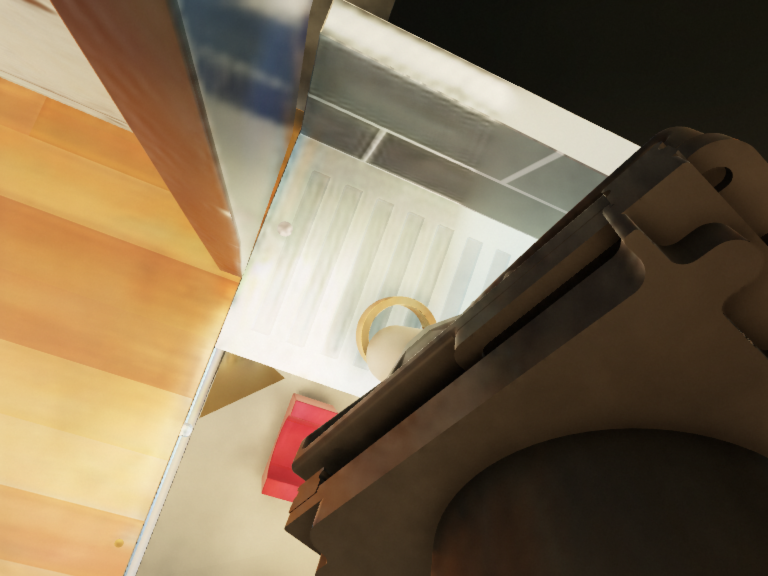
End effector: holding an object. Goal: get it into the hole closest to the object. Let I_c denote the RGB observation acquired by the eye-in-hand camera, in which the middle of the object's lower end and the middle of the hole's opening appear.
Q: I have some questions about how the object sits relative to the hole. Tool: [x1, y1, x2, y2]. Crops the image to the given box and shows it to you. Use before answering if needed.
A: [290, 220, 490, 420]
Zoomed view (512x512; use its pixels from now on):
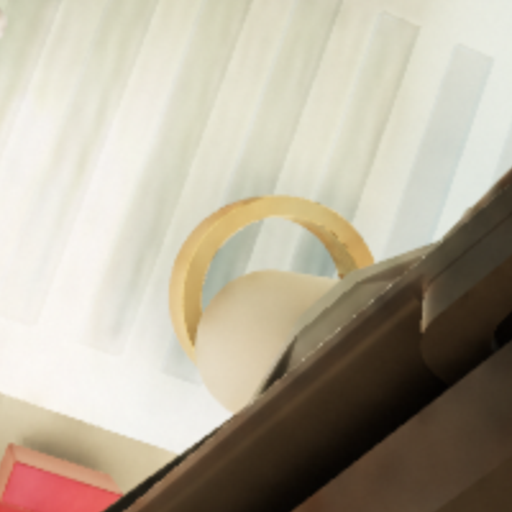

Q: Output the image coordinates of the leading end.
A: [268, 345]

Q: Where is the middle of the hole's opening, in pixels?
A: [283, 299]

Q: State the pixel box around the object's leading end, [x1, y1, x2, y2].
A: [194, 269, 340, 421]

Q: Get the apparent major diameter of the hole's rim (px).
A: 167 px

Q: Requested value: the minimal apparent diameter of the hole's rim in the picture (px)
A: 160 px

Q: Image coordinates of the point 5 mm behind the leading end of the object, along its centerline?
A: [275, 348]

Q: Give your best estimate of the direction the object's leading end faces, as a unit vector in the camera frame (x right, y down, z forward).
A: [-0.26, 0.03, 0.97]

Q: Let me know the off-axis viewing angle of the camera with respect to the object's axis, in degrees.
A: 17 deg

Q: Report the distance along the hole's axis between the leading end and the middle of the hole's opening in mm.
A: 1.4 mm

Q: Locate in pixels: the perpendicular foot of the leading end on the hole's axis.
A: [285, 300]

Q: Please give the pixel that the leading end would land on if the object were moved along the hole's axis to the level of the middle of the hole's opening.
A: [266, 344]

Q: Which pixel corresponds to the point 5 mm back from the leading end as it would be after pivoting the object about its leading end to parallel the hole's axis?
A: [275, 348]

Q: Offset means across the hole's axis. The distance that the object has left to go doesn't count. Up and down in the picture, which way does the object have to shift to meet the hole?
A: Up
